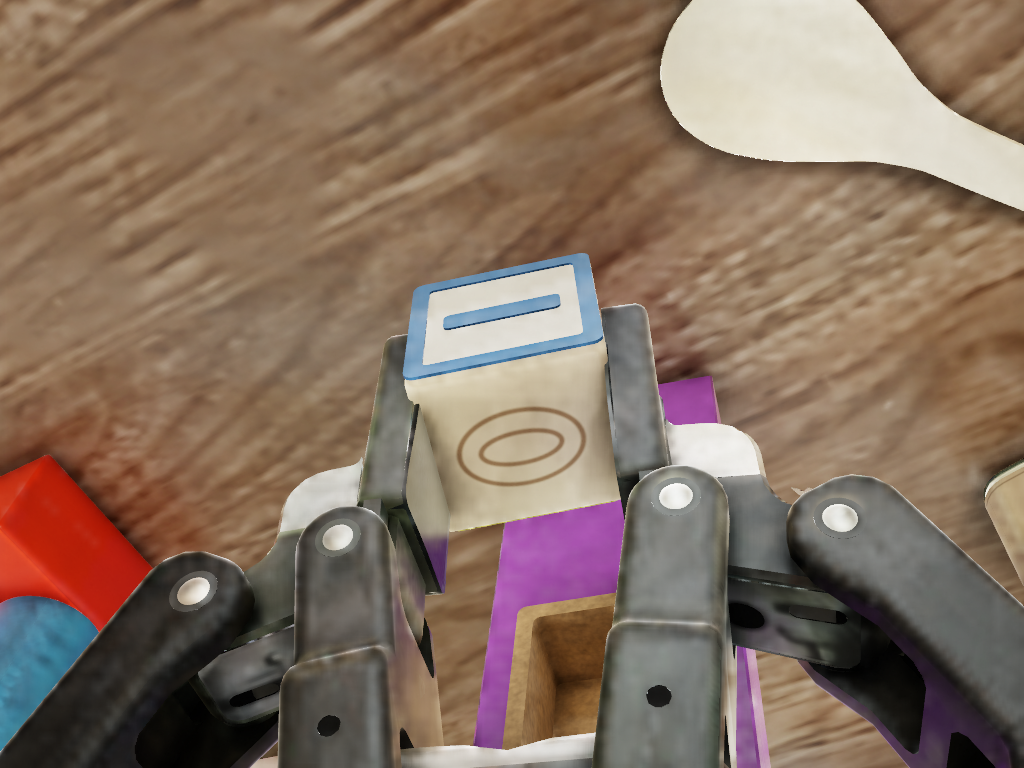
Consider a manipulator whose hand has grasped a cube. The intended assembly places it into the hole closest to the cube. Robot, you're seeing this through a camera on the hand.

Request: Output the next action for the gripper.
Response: Tilt the cube's tail end 3° left, pivoting on its leading end. Twist it 6° clockwise, as seen from its tail end. Move the cube 3 mm right and 15 mm to the near side. Then guide it straight in.
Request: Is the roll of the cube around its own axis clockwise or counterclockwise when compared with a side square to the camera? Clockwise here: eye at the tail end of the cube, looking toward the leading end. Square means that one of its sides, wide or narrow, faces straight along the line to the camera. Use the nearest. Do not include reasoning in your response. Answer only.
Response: Clockwise
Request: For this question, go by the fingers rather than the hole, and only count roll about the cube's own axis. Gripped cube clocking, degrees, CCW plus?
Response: +3°
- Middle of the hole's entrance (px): (612, 669)
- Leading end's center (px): (534, 466)
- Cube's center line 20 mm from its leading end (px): (510, 365)
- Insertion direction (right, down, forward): [0.26, 0.82, 0.51]
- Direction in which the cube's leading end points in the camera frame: [0.20, 0.84, 0.51]
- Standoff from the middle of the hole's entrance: 35 mm
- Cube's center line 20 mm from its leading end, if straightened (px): (503, 367)
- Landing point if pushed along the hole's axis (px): (581, 616)
